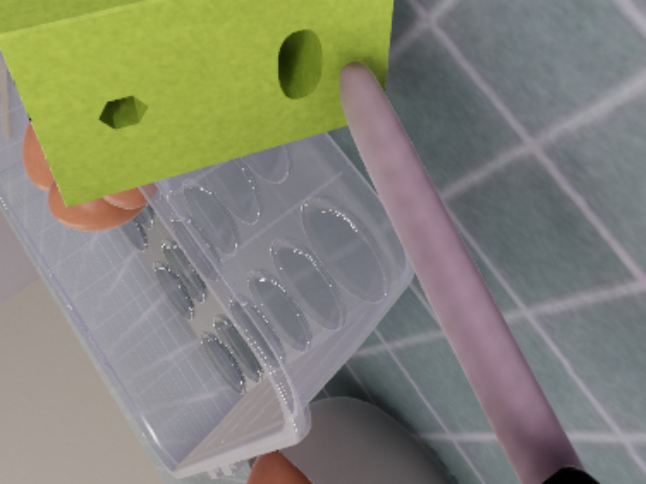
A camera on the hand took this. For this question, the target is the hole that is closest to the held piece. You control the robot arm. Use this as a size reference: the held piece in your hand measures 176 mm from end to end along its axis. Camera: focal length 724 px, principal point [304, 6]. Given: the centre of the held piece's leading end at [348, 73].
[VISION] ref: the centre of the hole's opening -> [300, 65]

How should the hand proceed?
Swing the held piece's rear end 4° farther from the camera, pivoting on its leading end. Move the held piece 7.4 mm left and 6.1 mm closer to the camera. Then slide it straight in.
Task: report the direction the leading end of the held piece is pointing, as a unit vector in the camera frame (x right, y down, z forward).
[-0.29, -0.60, 0.75]
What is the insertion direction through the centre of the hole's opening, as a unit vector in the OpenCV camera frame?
[-0.33, -0.63, 0.70]
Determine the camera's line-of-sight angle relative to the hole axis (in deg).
49°
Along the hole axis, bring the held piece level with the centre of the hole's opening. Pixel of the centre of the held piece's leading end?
[344, 66]
